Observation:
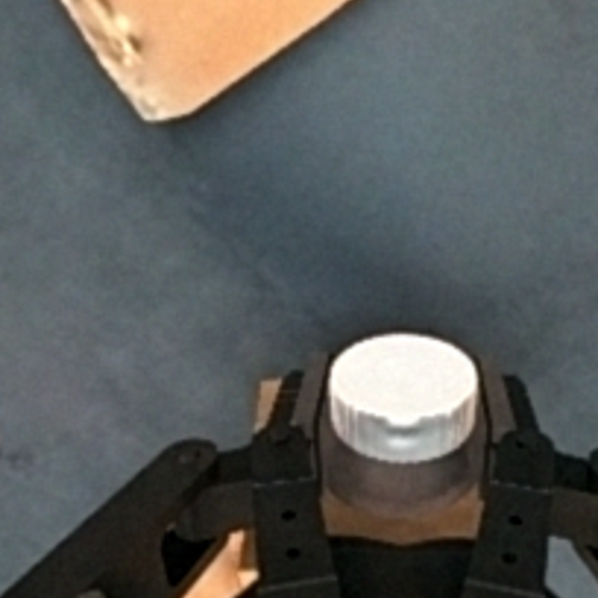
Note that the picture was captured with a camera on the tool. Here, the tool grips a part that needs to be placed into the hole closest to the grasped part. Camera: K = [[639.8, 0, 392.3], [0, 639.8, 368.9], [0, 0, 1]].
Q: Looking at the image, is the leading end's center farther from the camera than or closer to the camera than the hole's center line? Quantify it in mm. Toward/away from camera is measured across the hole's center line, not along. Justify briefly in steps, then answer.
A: Leading end at (403, 414), hole at (399, 446)
Gap along the axis ≈ 17.0 mm
Pushed straight in, it lands at (403, 453)
Its miss has a component of 7.9 px closer to the camera
Scale that way ≈ 2.61 px/mm
Offset = 7.9 / 2.61 = 3.0 mm
So: closer, 3.0 mm
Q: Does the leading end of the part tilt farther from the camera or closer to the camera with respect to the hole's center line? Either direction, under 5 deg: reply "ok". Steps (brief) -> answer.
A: If it were straight, the part would be seen about 43° from end-on
It's seen about 51° from end-on
Its back end leans 51 - 43 = 8° farther from the camera, so its leading end points closer to the camera
So: closer
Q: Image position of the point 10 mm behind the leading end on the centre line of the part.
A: (403, 384)
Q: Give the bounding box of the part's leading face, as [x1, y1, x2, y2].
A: [331, 373, 474, 463]
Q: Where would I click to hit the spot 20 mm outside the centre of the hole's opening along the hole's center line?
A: (398, 398)
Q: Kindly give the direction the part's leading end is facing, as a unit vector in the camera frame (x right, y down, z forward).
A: [0.00, 0.82, 0.57]
